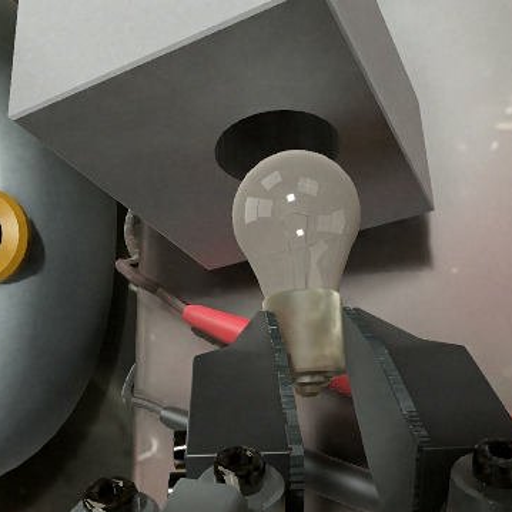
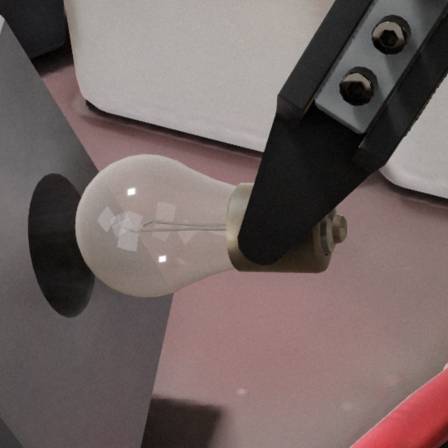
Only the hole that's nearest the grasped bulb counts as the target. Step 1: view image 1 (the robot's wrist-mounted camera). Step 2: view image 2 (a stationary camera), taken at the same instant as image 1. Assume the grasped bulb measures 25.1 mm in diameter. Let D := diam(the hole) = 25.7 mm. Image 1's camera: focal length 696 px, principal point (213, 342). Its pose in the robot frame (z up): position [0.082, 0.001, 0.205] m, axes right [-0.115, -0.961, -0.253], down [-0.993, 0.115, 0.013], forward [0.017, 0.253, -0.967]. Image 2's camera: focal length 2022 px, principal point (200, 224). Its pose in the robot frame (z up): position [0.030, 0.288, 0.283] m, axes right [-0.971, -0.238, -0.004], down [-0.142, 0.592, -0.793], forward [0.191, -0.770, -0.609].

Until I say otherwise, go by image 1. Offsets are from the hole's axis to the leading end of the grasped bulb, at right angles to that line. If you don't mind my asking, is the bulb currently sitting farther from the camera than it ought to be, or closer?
closer

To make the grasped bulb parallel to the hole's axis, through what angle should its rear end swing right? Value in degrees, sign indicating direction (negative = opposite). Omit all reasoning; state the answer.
0

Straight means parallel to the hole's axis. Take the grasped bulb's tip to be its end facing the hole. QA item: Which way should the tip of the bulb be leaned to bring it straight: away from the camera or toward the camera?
The tip should be leaned 10° away from the camera.

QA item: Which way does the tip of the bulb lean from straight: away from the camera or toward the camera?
The tip leans 10° toward the camera.

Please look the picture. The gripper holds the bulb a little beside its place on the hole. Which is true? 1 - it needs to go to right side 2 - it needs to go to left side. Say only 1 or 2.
2
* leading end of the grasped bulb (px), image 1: (291, 156)
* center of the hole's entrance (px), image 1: (277, 150)
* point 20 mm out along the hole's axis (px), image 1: (282, 237)
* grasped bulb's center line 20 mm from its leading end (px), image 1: (298, 251)
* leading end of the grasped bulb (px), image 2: (80, 224)
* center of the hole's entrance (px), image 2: (62, 245)
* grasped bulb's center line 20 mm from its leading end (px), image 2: (187, 226)
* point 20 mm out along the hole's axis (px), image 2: (165, 230)
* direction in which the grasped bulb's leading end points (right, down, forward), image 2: [-0.95, -0.01, 0.31]
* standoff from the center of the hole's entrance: 0.3 cm
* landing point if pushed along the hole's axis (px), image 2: (64, 227)
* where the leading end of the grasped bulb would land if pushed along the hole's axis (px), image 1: (290, 143)
